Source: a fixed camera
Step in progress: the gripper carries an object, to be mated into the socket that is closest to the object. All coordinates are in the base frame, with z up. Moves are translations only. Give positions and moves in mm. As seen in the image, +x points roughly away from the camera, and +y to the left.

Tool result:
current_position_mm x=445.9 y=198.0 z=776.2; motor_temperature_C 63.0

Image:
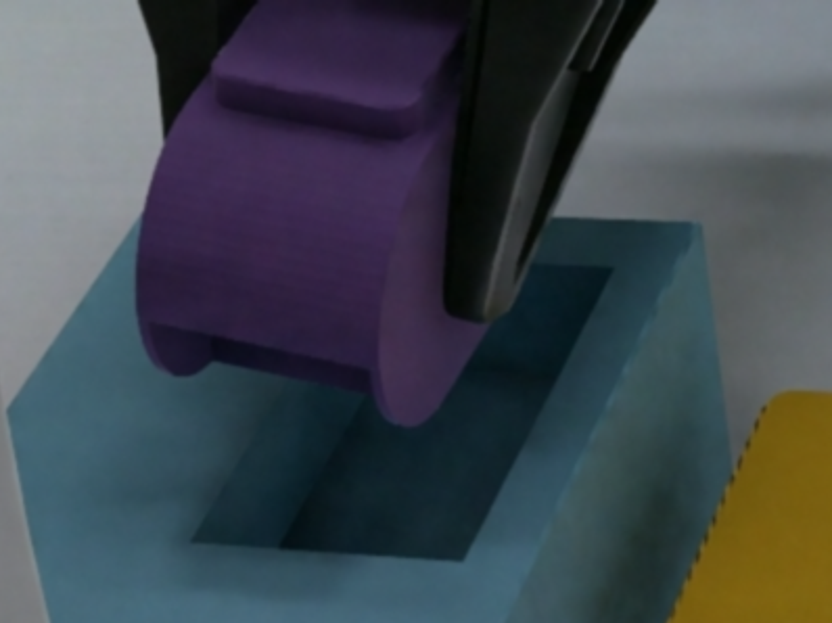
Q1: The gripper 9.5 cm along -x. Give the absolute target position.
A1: x=350.9 y=198.0 z=776.2
